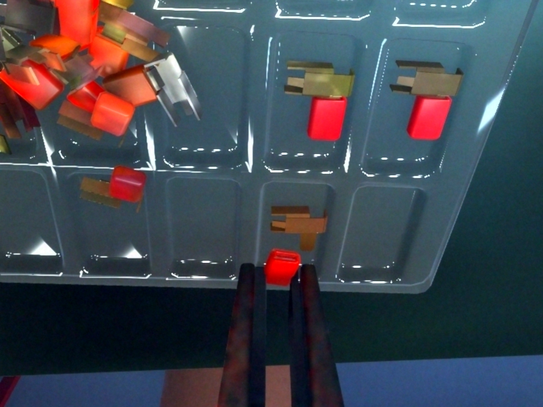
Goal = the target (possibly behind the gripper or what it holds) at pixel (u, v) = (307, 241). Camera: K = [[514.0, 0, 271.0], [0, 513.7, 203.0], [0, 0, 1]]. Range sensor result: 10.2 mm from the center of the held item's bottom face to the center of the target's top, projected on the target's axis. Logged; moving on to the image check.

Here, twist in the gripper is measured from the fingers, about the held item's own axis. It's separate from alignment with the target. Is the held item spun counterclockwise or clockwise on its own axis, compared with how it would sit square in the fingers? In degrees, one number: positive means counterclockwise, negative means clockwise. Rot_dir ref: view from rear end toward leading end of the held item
-13
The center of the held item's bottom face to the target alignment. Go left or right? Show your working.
Leading end at (280, 261), target at (307, 241)
Gap along the axis ≈ 10.2 mm
Pushed straight on, it lands at (278, 236)
Its miss has a component of 28.6 px left
Scale that way ≈ 3.47 px/mm
Offset = 28.6 / 3.47 = 8.2 mm
=> right
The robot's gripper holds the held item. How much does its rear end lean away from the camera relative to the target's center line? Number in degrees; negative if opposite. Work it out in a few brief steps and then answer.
Leading end at (280, 261)
10 mm back along its center line: (280, 293)
If it were straight, that would be at (282, 288)
The difference has a component of 4.7 px away from the camera
At about 2.69 px/mm, that's 4.7 / 2.69 = 1.7 mm
Its rear end leans asin(1.7 / 10) = 10° that way, so its leading end points toward the camera
=> 10
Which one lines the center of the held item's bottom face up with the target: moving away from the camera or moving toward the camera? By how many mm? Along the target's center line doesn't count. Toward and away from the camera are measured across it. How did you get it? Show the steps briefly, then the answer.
Leading end at (280, 261), target at (307, 241)
Gap along the axis ≈ 10.2 mm
Pushed straight on, it lands at (278, 236)
Its miss has a component of 7.7 px toward the camera
Scale that way ≈ 2.6 px/mm
Offset = 7.7 / 2.6 = 3.0 mm
=> away, 3.0 mm
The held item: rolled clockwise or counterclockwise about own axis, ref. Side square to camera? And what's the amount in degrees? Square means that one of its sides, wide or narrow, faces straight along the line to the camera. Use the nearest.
clockwise, 15 deg
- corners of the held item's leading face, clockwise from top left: (271, 247), (300, 251), (289, 274), (261, 270)
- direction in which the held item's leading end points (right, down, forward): [0.00, -0.74, 0.67]
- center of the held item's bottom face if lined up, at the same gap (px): (311, 266)
